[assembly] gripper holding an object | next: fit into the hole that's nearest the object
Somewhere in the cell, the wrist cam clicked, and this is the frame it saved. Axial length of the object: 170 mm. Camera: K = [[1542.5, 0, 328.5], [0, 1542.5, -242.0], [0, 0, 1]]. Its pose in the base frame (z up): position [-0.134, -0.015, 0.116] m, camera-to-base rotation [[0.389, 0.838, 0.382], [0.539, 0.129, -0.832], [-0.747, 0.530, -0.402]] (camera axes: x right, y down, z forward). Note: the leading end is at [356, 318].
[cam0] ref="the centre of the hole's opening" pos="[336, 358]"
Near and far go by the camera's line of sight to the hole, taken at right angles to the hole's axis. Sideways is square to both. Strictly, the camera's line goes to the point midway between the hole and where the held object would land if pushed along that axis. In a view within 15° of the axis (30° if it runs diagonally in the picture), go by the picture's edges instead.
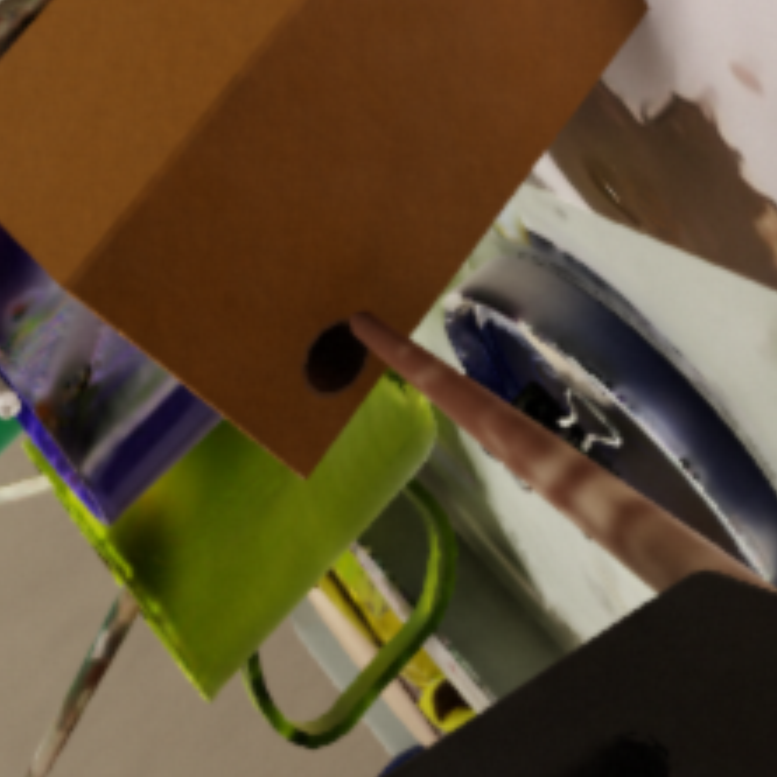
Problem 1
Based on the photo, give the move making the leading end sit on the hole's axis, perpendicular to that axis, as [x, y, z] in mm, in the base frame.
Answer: [3.8, 0.0, 3.8]
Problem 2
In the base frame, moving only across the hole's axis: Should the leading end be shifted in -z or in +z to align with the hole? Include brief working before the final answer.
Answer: Move down in the image ≈ 4.8 mm, along [0.29, 0.00, 0.96]
Move away from the camera ≈ 2.5 mm, along [0.96, 0.00, -0.29]
z: 4.8 × 0.96 + 2.5 × -0.29 = 3.9 mm
Answer: +z
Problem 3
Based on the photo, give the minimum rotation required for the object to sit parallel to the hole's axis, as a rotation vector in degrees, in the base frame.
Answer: [-3, 0, -11]
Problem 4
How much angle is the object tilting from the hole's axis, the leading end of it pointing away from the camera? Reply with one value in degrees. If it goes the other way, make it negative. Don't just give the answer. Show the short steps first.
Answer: Leading end at [356, 318]
50 mm back along its center line: [603, 507]
If it were straight, that would be at [667, 561]
The difference has a component of 72.9 px toward the camera
At about 7.29 px/mm, that's 72.9 / 7.29 = 10.0 mm
Its tail end leans asin(10.0 / 50) = 12° that way, so its leading end points away from the camera
Answer: 12
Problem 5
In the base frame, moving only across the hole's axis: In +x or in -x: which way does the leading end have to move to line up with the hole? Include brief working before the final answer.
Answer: Move down in the image ≈ 4.8 mm, along [0.29, 0.00, 0.96]
Move away from the camera ≈ 2.5 mm, along [0.96, 0.00, -0.29]
x: 4.8 × 0.29 + 2.5 × 0.96 = 3.8 mm
Answer: +x
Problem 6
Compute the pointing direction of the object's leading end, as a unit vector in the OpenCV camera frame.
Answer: [-0.41, 0.00, 0.91]
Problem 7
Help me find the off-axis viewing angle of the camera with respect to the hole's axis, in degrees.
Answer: 43 degrees
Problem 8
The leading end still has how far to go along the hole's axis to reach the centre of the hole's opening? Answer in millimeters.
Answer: 1.5 mm
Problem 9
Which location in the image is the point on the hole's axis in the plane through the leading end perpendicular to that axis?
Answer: [343, 364]
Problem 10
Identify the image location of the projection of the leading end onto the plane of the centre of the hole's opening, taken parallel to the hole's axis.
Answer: [348, 313]
